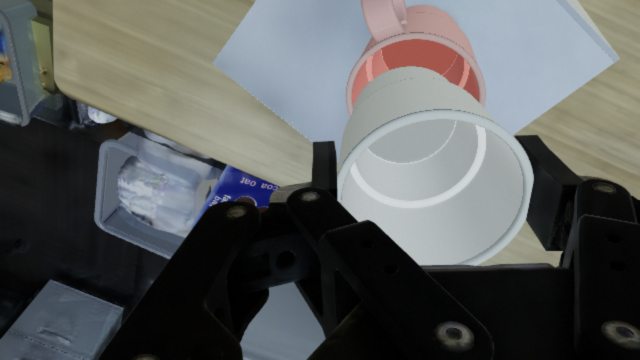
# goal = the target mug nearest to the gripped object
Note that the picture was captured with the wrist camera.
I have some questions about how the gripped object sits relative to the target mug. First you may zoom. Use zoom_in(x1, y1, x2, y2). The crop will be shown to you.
zoom_in(280, 0, 590, 310)
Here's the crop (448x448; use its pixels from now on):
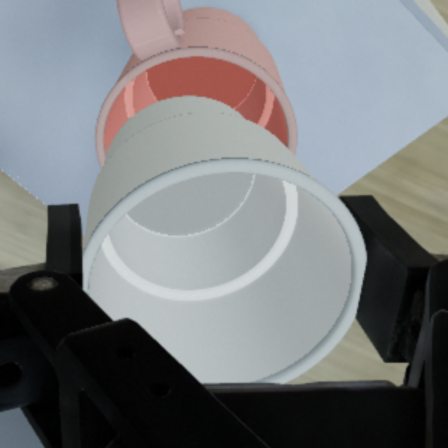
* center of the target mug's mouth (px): (192, 146)
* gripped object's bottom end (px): (181, 170)
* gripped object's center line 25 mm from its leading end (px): (193, 208)
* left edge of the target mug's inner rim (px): (102, 138)
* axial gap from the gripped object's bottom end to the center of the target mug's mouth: 14.6 mm
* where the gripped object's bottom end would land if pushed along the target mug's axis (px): (184, 147)
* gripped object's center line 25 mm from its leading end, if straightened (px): (175, 216)
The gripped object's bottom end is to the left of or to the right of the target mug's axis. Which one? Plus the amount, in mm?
left, 2.5 mm
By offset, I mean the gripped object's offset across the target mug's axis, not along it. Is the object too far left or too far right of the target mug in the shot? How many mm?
Left, 2.5 mm
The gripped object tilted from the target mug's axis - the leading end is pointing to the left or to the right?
left
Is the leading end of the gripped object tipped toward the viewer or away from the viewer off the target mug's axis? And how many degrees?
away, 6°
